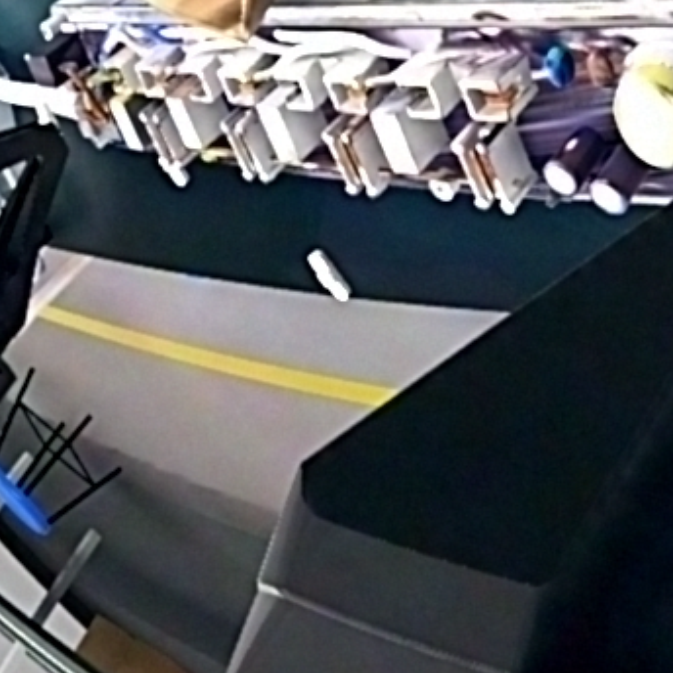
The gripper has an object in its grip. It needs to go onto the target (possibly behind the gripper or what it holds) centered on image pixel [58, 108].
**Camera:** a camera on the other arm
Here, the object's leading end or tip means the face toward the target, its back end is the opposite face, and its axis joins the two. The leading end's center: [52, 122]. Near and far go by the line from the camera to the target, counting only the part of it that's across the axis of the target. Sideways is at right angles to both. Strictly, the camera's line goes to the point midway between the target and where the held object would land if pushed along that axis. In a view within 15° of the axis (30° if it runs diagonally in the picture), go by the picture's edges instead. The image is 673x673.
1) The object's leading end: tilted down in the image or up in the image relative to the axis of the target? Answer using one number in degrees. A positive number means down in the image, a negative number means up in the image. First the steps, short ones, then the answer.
Leading end at [52, 122]
10 mm back along its center line: [36, 135]
If it were straight, that would be at [36, 135]
The difference has a component of 0.5 px up in the image
At about 2.6 px/mm, that's 0.5 / 2.6 = 0.2 mm
Its back end leans asin(0.2 / 10) = 1° that way, so its leading end points down in the image
Answer: 1

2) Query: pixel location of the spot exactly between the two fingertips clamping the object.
[56, 134]

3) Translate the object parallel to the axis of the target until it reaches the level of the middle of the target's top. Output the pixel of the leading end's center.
[60, 116]
